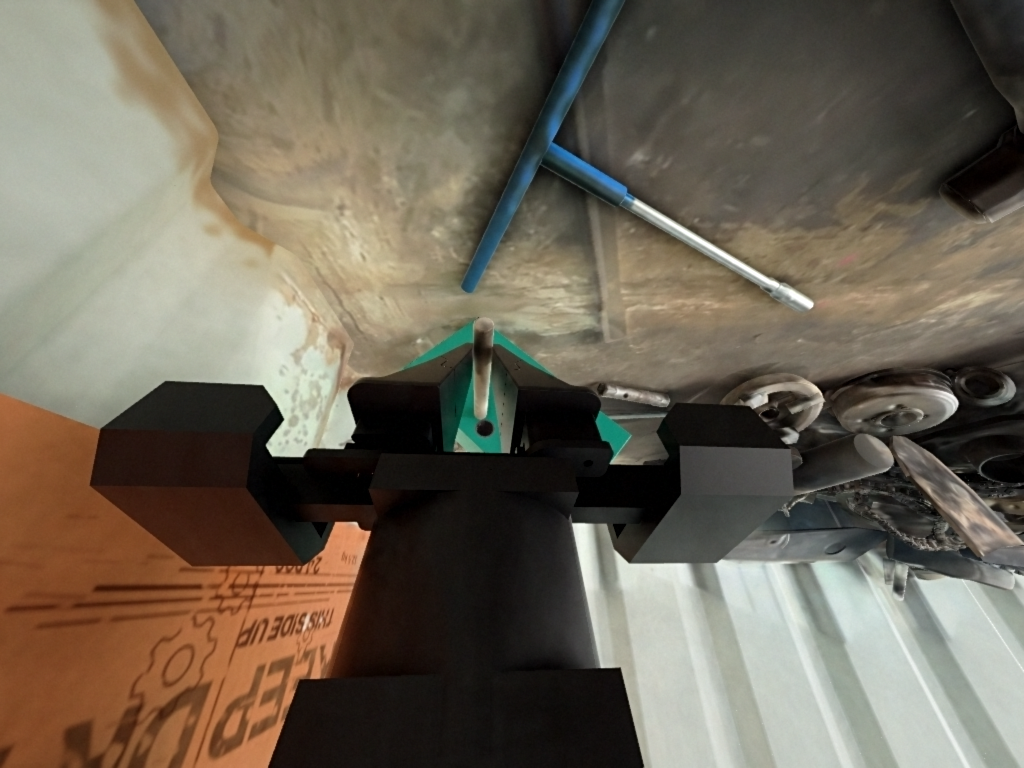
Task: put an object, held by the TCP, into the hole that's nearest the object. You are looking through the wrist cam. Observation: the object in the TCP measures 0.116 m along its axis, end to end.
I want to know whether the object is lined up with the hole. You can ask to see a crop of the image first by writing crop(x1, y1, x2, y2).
crop(420, 370, 520, 470)
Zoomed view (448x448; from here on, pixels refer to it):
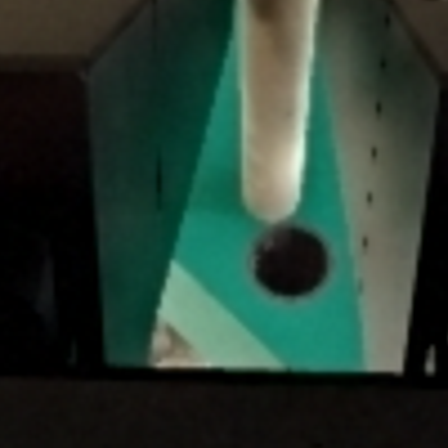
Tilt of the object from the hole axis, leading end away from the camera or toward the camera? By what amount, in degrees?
away, 5 degrees
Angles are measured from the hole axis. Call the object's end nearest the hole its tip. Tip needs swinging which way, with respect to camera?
Toward the camera.
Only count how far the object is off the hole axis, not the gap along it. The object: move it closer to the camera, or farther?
Closer
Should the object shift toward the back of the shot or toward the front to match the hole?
Toward the front
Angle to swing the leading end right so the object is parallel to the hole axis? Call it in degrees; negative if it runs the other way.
0
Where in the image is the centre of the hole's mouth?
(290, 261)
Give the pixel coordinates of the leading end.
(271, 197)
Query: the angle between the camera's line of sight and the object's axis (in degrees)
22 degrees
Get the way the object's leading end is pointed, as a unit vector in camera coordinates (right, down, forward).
[-0.10, 0.46, 0.88]
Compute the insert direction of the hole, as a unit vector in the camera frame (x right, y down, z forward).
[-0.10, 0.54, 0.84]
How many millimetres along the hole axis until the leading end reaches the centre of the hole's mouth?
5.6 mm
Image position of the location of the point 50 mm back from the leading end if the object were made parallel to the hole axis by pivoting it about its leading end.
(277, 45)
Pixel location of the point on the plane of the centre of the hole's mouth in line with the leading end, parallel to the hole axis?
(270, 211)
